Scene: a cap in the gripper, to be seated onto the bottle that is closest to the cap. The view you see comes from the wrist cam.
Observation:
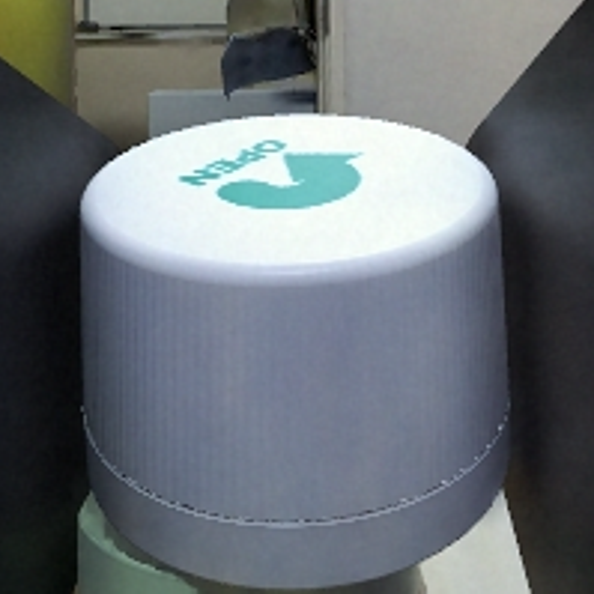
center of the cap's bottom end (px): x=297, y=437
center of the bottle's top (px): x=247, y=483
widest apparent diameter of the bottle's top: 344 px
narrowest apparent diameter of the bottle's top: 162 px
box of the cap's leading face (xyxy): [87, 330, 508, 593]
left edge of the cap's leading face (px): x=90, y=446
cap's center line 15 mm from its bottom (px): x=290, y=248
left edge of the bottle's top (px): x=76, y=488
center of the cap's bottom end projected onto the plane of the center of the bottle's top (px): x=298, y=482
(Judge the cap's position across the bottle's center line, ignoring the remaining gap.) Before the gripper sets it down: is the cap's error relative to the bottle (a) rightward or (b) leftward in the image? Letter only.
a
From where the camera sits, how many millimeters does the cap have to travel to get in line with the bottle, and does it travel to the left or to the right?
3.8 mm, to the left
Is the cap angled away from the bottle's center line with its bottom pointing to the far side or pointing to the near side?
far side
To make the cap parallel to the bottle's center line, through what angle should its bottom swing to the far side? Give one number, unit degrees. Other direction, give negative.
-11
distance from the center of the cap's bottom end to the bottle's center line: 0.0038 m
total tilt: 11 degrees
